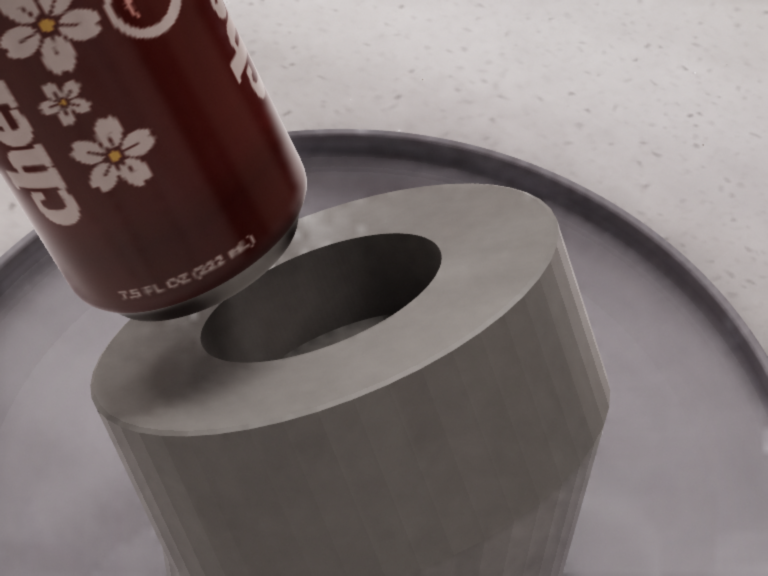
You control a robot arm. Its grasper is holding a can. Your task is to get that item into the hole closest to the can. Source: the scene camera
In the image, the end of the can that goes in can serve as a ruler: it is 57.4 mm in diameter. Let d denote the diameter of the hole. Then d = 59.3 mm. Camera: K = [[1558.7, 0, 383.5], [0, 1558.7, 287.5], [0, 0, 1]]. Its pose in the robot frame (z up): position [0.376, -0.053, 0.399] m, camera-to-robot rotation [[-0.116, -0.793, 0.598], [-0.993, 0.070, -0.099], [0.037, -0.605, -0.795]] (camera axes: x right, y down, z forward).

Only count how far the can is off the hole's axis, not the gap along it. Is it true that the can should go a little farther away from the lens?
Yes
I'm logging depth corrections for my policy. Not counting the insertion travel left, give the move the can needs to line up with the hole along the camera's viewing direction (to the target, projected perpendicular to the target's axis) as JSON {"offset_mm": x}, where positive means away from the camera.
{"offset_mm": 5}
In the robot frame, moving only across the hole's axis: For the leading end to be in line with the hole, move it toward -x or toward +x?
+x
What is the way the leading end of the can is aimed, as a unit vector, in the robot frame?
[-0.33, -0.37, -0.87]
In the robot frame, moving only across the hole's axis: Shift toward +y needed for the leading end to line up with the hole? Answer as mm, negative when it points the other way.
-19
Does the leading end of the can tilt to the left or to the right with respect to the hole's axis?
Right
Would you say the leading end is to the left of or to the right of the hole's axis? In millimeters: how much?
Left, 21 mm
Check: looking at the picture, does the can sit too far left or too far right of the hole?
Too far left
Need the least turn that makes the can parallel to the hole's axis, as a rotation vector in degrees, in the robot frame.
[2, 9, -5]
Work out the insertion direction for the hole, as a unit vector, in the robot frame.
[-0.50, -0.30, -0.81]
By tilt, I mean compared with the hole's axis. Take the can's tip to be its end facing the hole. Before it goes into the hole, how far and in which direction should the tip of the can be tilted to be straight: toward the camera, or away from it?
9° toward the camera
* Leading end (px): x=204, y=255
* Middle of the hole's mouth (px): x=320, y=294
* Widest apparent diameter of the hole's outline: 256 px
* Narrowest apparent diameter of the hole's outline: 95 px
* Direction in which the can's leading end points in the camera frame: [0.37, 0.76, 0.53]
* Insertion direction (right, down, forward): [0.33, 0.87, 0.38]
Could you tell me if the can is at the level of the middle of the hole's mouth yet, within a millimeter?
No
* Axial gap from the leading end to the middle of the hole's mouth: 21 mm
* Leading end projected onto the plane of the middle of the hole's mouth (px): x=239, y=336
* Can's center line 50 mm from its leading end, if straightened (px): x=116, y=47
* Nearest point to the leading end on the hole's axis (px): x=287, y=213
